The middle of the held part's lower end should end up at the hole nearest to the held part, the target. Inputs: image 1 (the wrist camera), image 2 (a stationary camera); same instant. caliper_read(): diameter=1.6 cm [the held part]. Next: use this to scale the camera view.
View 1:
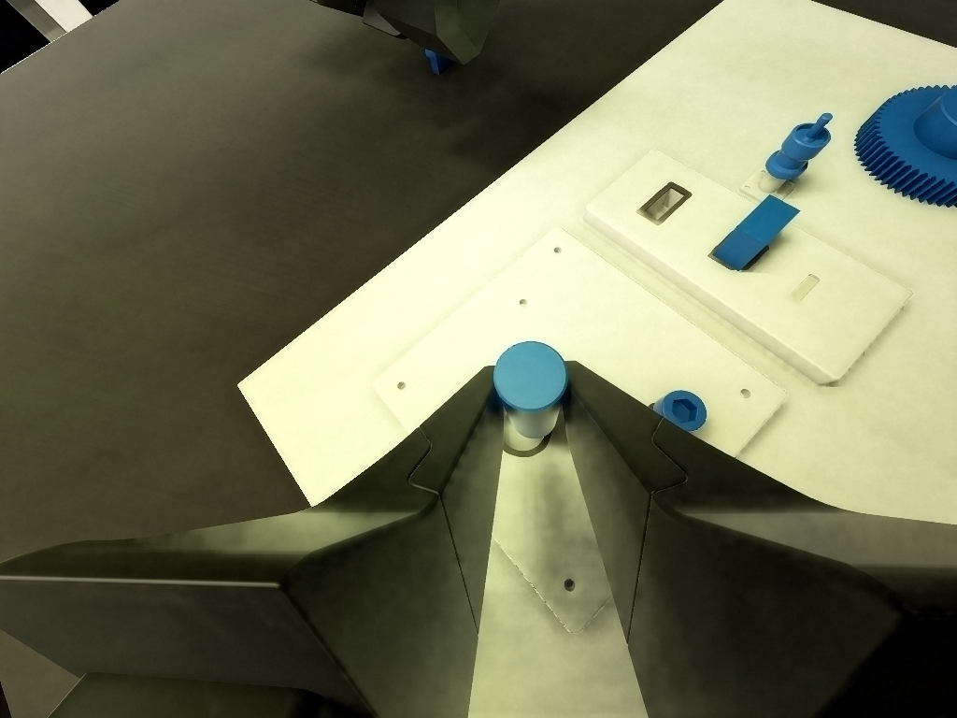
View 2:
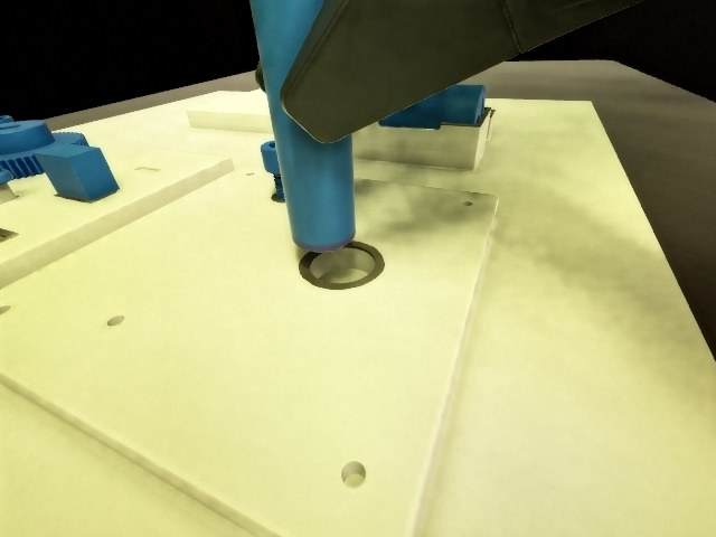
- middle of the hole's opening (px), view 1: (522, 427)
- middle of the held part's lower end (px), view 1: (533, 415)
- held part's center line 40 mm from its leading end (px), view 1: (530, 385)
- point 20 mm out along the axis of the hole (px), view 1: (522, 417)
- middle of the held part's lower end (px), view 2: (324, 234)
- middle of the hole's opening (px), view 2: (342, 262)
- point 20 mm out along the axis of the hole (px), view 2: (335, 189)
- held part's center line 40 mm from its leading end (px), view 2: (304, 46)
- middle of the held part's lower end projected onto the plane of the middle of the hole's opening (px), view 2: (326, 257)
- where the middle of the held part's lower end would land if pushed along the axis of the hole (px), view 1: (532, 419)
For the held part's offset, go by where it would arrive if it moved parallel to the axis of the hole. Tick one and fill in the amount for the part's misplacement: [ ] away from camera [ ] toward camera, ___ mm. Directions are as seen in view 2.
Away from camera, 2.9 mm
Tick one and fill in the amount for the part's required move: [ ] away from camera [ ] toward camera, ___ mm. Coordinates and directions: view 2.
Toward camera, 2.9 mm
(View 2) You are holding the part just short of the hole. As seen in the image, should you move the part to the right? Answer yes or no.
Yes
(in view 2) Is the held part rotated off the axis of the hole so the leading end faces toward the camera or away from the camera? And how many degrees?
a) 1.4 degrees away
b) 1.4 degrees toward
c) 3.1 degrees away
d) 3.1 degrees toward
c
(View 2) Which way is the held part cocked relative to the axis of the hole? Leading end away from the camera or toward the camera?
away
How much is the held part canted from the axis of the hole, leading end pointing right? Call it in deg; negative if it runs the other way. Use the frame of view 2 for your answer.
-0.8
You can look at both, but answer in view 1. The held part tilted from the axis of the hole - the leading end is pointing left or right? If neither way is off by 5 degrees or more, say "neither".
neither
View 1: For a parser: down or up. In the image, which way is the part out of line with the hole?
up
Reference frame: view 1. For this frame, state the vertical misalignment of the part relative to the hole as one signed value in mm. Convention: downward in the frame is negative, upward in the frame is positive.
+2.9 mm
